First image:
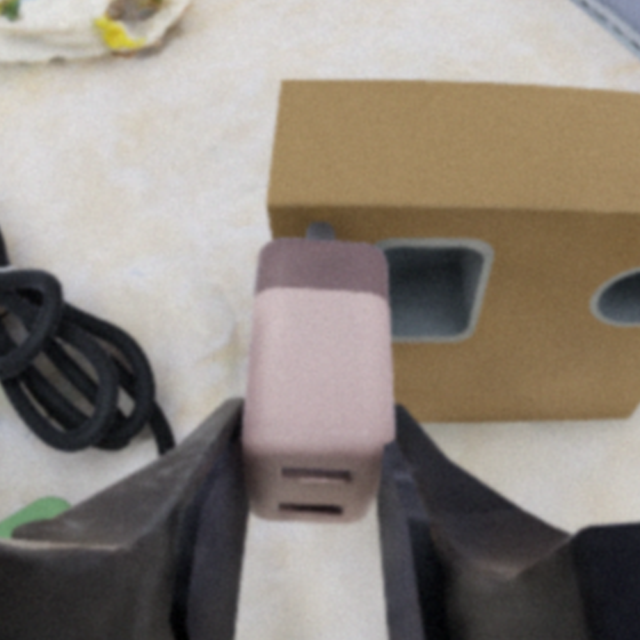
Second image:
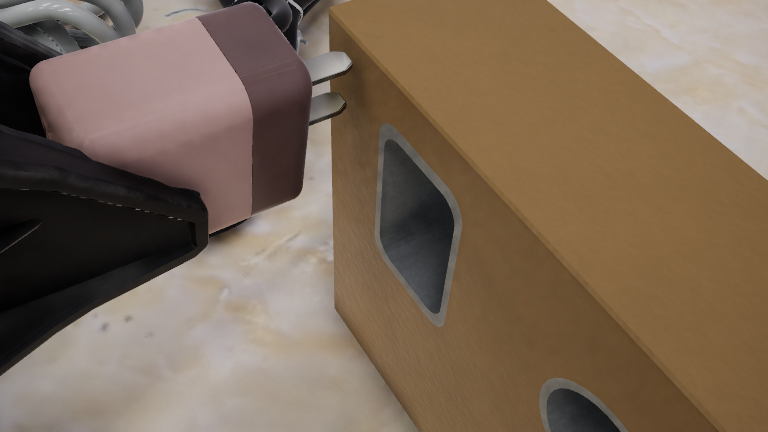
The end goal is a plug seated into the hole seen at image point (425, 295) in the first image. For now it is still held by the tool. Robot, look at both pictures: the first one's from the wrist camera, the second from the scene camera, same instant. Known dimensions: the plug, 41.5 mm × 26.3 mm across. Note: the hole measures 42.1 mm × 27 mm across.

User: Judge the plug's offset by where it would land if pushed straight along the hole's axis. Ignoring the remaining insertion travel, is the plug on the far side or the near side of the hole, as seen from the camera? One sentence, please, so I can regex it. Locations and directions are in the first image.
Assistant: It is on the near side.
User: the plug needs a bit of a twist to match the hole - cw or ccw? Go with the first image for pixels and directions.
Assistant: ccw
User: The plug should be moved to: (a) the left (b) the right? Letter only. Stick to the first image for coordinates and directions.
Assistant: b
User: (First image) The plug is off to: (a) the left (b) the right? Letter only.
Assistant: a
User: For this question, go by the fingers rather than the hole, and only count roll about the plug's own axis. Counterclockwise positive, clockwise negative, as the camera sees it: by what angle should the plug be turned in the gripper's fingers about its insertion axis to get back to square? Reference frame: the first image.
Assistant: 5.3°
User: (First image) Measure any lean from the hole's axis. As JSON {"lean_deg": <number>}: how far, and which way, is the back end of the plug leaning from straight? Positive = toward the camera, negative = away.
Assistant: {"lean_deg": 2.7}
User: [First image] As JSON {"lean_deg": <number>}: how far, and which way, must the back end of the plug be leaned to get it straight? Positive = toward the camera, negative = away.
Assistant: {"lean_deg": -2.7}
